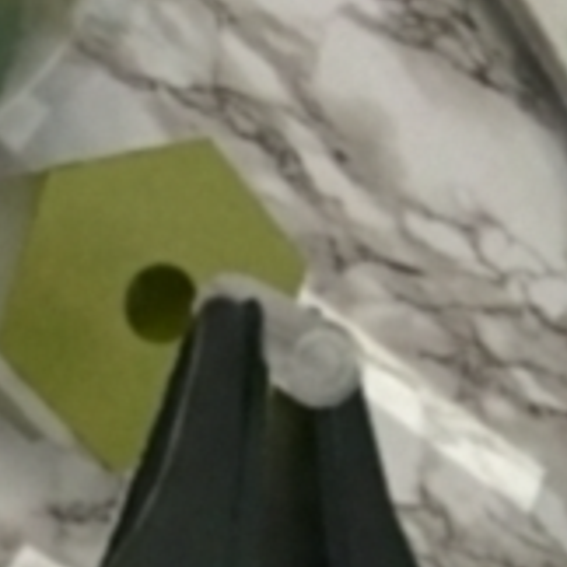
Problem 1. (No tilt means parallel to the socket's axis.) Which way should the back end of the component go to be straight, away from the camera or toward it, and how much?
Away from the camera, 13 degrees.
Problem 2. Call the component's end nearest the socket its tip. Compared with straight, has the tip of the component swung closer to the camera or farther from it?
farther
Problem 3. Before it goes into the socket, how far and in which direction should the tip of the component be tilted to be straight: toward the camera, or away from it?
13° toward the camera
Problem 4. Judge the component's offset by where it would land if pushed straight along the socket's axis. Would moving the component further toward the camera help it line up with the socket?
No
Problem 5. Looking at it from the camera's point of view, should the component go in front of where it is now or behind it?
behind
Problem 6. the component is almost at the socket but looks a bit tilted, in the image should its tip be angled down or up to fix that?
its tip should be angled down.
